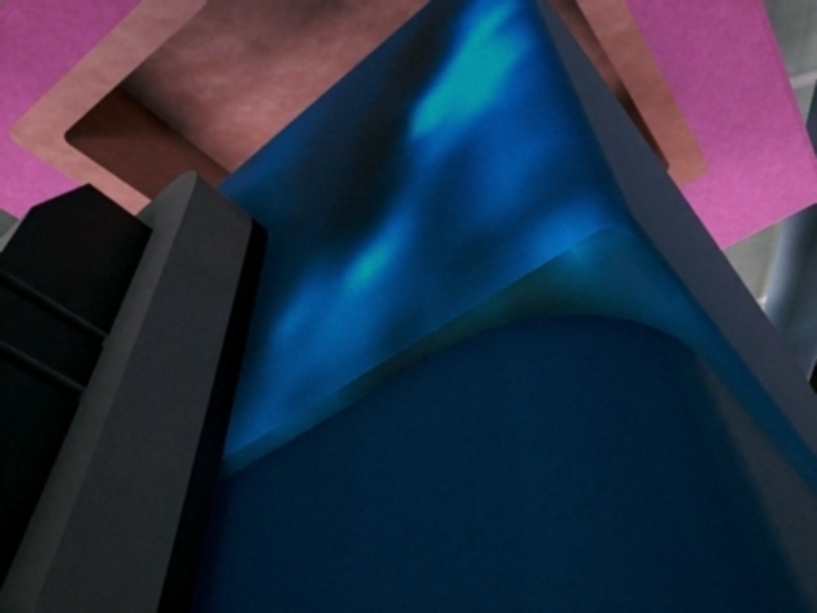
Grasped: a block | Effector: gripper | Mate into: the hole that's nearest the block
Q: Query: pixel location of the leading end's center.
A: (440, 334)
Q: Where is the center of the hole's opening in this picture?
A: (390, 154)
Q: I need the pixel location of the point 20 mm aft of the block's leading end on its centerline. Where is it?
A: (451, 474)
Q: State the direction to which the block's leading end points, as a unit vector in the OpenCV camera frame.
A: [-0.02, -0.67, 0.74]
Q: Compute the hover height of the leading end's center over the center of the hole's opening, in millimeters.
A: 34.1
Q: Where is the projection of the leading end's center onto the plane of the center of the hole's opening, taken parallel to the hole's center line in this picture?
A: (408, 159)
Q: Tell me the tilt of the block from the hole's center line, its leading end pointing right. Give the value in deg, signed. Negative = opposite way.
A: 4.3
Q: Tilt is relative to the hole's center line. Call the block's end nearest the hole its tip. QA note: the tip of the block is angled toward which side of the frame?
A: Right
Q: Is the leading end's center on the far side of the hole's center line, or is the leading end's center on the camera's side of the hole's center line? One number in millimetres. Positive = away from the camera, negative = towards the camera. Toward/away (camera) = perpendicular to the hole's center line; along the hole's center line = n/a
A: 1.6
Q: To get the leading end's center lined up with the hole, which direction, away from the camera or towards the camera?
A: towards
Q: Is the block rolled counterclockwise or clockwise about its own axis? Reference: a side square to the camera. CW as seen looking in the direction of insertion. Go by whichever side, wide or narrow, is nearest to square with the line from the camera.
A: counterclockwise
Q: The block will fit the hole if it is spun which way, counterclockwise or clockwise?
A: clockwise
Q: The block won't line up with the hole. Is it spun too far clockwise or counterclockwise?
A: It's spun 3.3° too far counterclockwise.
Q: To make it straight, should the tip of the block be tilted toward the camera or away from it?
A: The tip should be tilted 8.3° toward the camera.
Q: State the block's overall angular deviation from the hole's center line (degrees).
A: 9.3
